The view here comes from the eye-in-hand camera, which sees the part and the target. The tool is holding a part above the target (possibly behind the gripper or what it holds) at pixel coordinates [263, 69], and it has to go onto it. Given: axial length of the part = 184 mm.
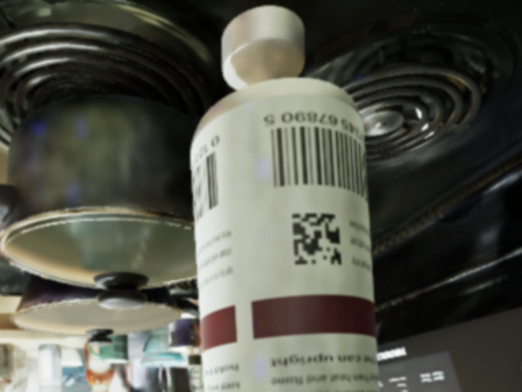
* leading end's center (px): [273, 130]
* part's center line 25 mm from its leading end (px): [278, 209]
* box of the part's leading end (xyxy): [194, 74, 357, 171]
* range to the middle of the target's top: 19.5 cm
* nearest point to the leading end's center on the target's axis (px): [265, 135]
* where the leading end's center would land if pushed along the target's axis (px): [271, 64]
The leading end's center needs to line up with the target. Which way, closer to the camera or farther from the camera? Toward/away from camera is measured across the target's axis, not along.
farther
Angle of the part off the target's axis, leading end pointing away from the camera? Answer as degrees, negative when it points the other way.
0
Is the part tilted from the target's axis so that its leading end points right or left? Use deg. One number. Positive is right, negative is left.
-1
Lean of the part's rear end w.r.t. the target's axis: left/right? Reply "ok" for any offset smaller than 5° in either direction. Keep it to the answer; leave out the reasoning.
ok
